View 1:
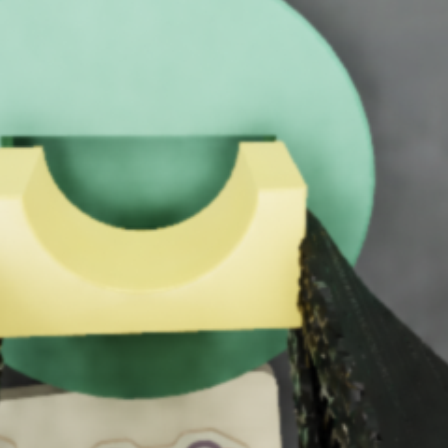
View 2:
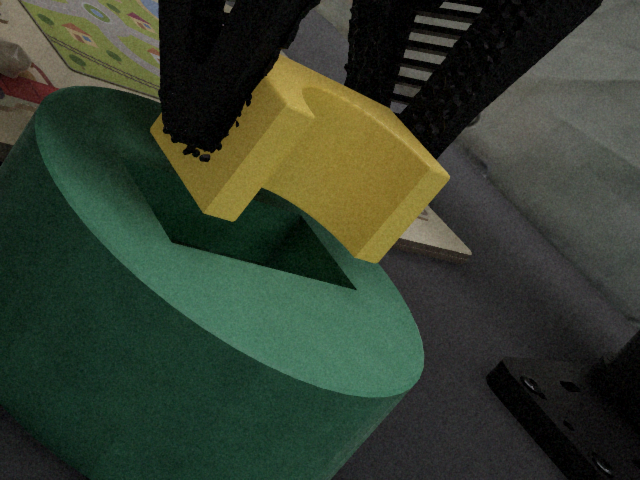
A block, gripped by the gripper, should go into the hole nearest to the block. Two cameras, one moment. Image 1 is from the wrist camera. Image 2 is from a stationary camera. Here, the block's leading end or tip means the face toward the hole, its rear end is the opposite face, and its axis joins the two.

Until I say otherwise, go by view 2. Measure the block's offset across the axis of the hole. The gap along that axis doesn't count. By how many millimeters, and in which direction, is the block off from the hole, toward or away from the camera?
2 mm toward the camera

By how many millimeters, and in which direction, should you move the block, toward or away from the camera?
2 mm away from the camera

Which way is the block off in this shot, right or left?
It's off to the right.

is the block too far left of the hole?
no
